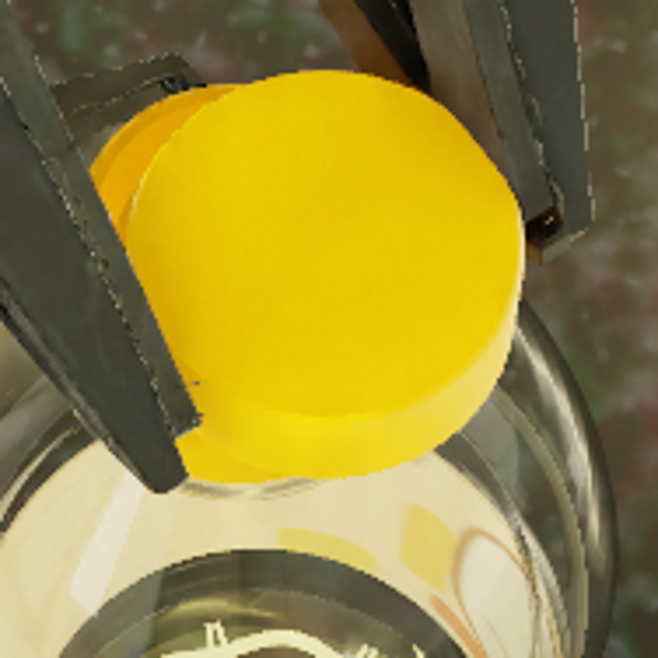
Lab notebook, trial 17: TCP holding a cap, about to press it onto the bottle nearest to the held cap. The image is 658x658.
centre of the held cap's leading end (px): (320, 302)
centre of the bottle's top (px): (231, 218)
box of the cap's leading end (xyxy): [133, 136, 513, 479]
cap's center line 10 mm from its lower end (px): (321, 251)
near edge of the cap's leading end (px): (324, 480)
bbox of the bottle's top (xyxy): [77, 80, 390, 364]
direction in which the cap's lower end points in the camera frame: [0.20, 0.39, 0.90]
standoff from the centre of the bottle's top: 0.2 cm
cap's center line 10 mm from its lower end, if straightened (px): (322, 252)

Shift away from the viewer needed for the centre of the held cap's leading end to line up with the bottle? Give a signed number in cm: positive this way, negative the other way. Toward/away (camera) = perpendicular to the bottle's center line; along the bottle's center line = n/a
0.8

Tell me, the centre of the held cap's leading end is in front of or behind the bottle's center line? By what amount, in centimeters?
in front, 0.8 cm

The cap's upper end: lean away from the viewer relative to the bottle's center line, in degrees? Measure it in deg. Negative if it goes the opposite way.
1
